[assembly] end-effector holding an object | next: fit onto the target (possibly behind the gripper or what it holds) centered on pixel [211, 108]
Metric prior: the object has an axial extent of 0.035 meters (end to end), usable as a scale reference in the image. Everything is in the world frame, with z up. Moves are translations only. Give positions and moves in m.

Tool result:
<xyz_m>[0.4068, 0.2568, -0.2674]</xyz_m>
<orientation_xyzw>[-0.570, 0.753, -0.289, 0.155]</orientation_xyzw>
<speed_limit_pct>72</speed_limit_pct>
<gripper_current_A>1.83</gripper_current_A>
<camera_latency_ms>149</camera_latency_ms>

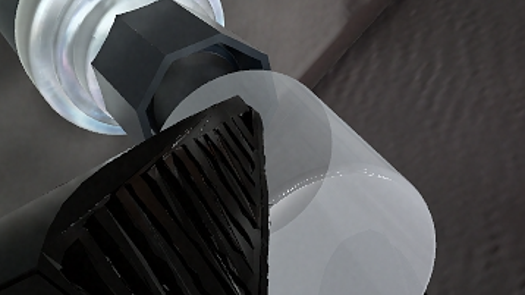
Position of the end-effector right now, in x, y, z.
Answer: [0.4068, 0.2568, -0.2674]
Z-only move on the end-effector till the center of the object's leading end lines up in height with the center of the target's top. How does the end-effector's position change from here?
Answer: [0.0000, 0.0000, -0.0062]
